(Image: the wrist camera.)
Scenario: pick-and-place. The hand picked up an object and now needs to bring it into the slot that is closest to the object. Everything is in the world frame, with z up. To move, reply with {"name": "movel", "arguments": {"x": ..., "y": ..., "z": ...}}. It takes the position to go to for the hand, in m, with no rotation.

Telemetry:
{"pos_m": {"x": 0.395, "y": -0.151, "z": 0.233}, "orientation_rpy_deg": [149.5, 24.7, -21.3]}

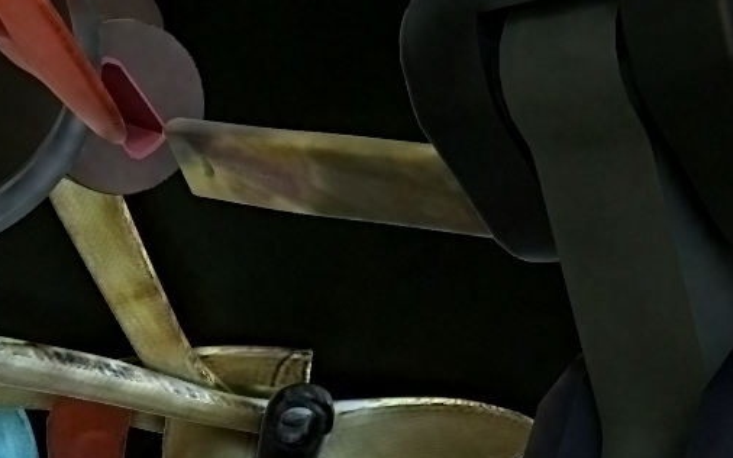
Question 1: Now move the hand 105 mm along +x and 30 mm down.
{"name": "movel", "arguments": {"x": 0.500, "y": -0.151, "z": 0.203}}
